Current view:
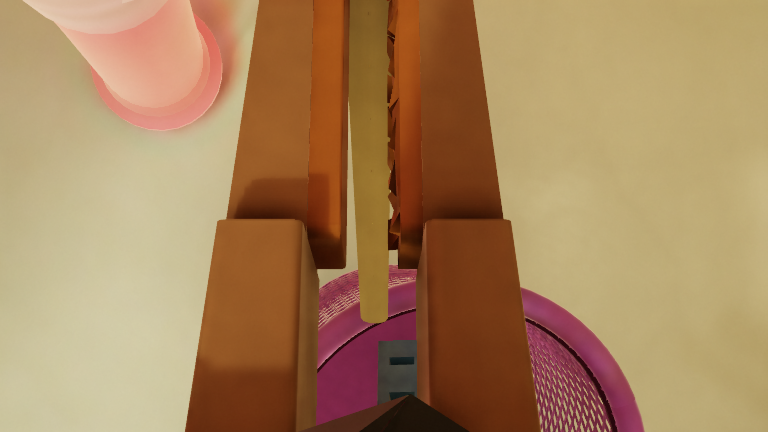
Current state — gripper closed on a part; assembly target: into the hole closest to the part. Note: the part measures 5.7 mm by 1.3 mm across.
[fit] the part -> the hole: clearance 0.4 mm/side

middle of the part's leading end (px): (374, 320)
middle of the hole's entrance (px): (401, 396)
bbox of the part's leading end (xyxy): [362, 317, 386, 323]
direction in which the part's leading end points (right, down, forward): [0.00, 0.52, 0.86]
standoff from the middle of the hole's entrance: 42.4 mm
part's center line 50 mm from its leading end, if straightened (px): (343, 181)
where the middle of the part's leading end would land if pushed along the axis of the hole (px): (391, 395)
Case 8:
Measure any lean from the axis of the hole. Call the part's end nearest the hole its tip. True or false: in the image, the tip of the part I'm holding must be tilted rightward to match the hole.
True
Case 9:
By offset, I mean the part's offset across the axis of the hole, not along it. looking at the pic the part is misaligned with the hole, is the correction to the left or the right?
to the right
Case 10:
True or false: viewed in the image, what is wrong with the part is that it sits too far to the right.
False
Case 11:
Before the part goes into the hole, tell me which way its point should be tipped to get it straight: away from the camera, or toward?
Toward
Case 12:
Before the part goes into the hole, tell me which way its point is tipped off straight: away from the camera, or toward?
Away
